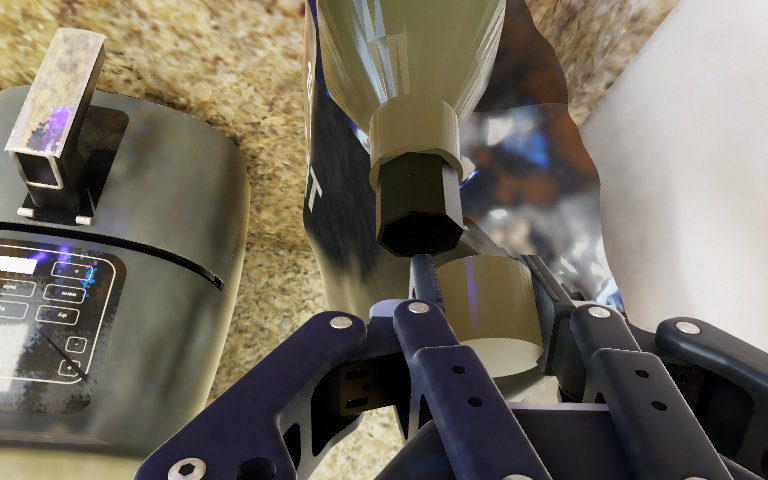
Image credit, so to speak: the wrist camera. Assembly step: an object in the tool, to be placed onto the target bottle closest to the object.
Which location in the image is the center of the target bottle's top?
[419, 236]
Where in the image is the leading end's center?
[478, 280]
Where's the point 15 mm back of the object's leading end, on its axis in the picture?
[483, 325]
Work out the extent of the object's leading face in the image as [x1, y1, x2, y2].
[426, 253, 530, 303]
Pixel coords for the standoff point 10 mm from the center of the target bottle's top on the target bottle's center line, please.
[421, 265]
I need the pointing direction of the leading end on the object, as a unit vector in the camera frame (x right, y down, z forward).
[0.01, -0.83, 0.55]
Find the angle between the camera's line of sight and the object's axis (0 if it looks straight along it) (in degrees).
62
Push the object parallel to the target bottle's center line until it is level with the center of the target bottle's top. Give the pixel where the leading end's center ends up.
[475, 257]
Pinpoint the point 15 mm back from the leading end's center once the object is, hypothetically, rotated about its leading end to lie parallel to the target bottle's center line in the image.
[483, 325]
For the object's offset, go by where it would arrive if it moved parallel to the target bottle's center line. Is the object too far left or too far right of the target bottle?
right
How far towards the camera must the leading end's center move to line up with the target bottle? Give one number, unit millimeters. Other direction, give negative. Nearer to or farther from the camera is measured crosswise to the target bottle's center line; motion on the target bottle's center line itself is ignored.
15
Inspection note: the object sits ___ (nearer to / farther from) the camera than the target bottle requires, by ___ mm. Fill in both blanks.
Farther from, 15 mm
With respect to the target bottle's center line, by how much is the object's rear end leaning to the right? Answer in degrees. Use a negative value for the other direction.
-1
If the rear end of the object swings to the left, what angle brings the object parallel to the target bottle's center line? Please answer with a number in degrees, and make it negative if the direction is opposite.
-1
